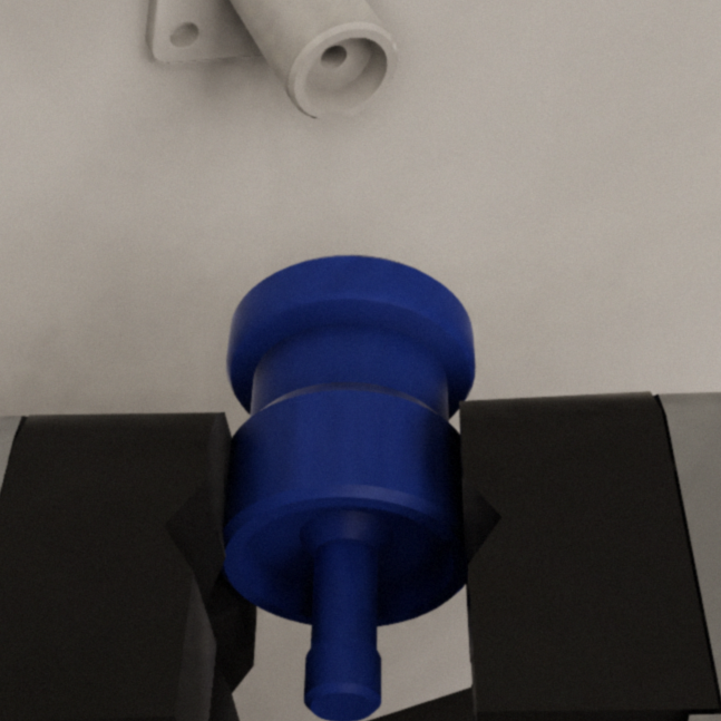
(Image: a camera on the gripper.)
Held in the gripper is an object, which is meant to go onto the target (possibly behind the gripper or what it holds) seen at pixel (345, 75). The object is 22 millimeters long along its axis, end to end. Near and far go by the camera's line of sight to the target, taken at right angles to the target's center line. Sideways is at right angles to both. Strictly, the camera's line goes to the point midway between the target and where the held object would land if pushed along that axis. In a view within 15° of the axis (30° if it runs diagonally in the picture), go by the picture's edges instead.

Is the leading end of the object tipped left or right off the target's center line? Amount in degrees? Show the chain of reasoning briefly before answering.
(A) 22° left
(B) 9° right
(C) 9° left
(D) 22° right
Leading end at (351, 334)
20 mm back along its center line: (343, 656)
If it were straight, that would be at (514, 628)
The difference has a component of 156.7 px left
At about 20.96 px/mm, that's 156.7 / 20.96 = 7.5 mm
Its back end leans asin(7.5 / 20) = 22° that way, so its leading end points right
Answer: D
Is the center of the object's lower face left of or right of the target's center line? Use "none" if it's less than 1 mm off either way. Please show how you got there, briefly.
Leading end at (351, 334), target at (345, 75)
Gap along the axis ≈ 20.2 mm
Pushed straight on, it lands at (236, 125)
Its miss has a component of 120.0 px left
Scale that way ≈ 14.49 px/mm
Offset = 120.0 / 14.49 = 8.3 mm
Answer: Left
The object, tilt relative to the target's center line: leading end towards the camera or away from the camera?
Away
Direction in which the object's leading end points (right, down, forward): [0.02, -0.68, 0.73]
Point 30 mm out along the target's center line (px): (561, 395)
